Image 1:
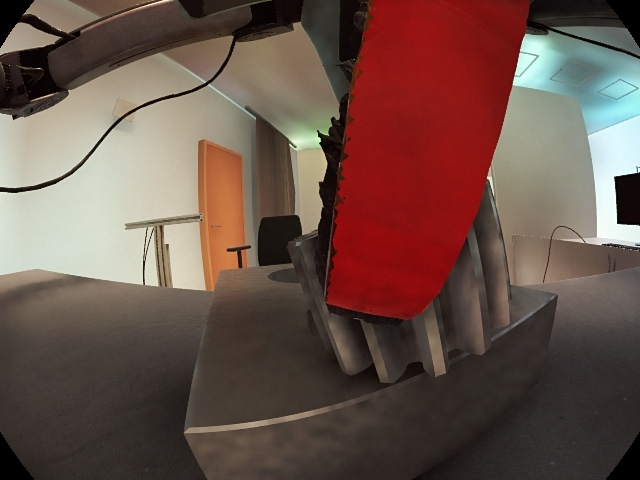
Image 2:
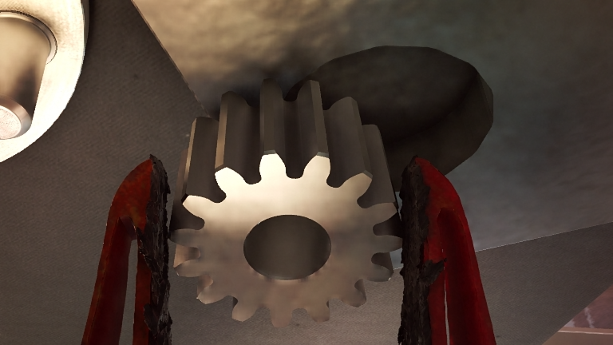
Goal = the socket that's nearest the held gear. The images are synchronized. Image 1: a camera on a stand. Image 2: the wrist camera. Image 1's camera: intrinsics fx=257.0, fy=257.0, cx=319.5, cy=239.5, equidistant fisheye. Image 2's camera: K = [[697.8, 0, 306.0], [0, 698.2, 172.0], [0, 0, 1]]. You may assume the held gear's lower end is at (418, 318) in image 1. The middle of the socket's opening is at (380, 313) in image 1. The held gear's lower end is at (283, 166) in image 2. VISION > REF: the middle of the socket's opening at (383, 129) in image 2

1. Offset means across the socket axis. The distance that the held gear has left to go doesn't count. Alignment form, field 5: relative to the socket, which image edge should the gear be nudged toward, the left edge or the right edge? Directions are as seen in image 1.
Left edge

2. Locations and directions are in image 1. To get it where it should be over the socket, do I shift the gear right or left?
left

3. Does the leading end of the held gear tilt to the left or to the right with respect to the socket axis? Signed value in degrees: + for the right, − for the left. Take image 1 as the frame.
15

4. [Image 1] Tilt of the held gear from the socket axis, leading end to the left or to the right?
Right

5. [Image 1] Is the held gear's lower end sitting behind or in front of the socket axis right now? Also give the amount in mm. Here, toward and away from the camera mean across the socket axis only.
In front, 19.2 mm

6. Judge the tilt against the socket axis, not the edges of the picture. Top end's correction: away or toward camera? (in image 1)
away

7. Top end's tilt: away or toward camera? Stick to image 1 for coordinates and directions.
toward
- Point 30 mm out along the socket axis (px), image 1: (378, 212)
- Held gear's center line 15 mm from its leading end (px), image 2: (285, 212)
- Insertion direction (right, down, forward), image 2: [-0.07, -0.79, 0.61]
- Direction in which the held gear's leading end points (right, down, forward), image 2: [-0.05, -0.59, 0.81]
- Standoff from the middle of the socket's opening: 6.1 mm
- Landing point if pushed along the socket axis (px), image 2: (282, 144)
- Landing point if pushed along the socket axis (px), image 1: (416, 342)

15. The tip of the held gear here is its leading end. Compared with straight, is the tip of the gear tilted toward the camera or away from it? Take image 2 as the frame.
The tip is tilted 16° away from the camera.

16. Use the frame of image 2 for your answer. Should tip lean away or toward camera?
toward
